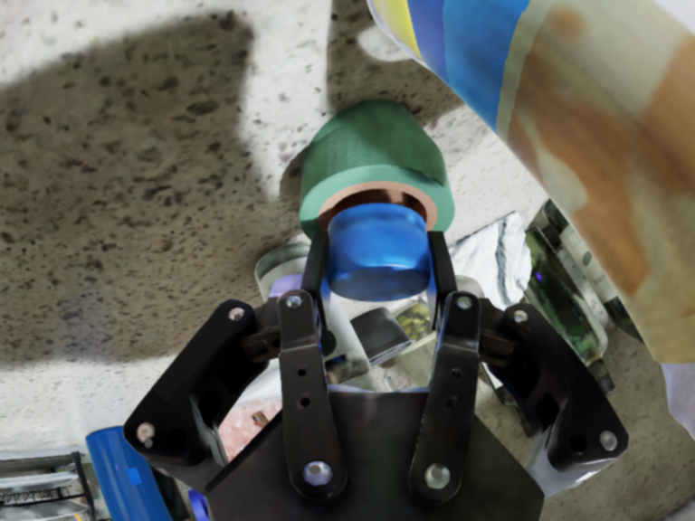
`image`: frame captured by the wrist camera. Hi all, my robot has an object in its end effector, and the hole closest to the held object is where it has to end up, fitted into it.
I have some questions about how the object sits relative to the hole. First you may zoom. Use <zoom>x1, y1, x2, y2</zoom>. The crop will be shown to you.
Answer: <zoom>310, 160, 480, 330</zoom>
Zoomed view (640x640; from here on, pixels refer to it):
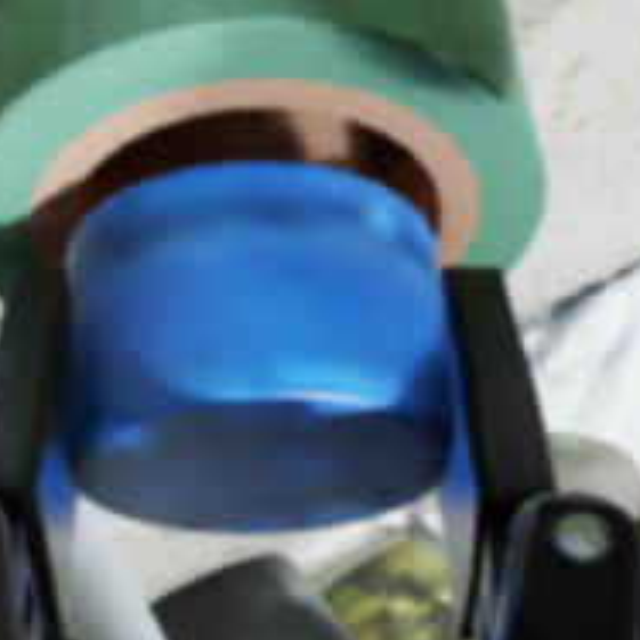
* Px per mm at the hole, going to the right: 8.8
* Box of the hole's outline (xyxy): [66, 108, 441, 330]
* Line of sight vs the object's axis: 61°
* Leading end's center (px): (250,256)
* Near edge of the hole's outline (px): (245,107)
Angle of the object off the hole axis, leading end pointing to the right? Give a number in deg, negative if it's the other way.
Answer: 1
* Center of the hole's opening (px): (254,231)
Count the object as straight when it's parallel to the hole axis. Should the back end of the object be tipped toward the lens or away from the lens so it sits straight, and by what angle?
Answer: Toward the lens, 6°
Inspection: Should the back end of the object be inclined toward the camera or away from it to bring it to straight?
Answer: The back end should be inclined 6° toward the camera.
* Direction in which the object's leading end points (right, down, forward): [0.00, -0.91, 0.41]
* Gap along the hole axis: 0.003 m
